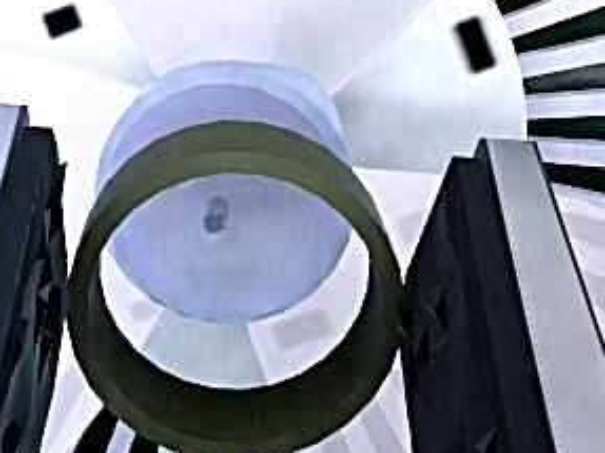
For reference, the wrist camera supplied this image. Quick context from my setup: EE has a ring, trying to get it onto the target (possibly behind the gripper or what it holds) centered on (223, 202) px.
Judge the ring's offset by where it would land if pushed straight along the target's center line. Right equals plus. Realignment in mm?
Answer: -2.2 mm

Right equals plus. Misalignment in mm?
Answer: 2.2 mm

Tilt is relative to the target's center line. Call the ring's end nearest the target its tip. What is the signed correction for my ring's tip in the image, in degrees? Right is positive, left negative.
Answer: 5°

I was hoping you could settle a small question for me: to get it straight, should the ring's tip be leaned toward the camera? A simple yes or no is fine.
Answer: No

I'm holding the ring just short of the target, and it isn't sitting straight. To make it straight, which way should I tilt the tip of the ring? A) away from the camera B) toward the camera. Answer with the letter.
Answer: A

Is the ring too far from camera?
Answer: No

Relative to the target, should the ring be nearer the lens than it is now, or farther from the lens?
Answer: Farther
